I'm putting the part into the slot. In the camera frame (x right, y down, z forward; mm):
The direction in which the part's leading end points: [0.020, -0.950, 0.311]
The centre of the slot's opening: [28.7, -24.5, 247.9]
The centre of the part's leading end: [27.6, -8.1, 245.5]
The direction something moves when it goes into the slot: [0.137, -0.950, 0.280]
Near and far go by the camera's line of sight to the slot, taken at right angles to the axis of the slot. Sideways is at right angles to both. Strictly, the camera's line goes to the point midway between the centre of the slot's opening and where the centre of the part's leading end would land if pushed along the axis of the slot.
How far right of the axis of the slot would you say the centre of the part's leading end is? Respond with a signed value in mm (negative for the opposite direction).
+1.1
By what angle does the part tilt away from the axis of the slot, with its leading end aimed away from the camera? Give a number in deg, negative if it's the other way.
+1
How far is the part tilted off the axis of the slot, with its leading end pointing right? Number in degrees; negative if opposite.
-7
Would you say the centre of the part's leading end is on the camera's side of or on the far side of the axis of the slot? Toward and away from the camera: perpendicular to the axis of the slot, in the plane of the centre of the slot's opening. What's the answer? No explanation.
Far side
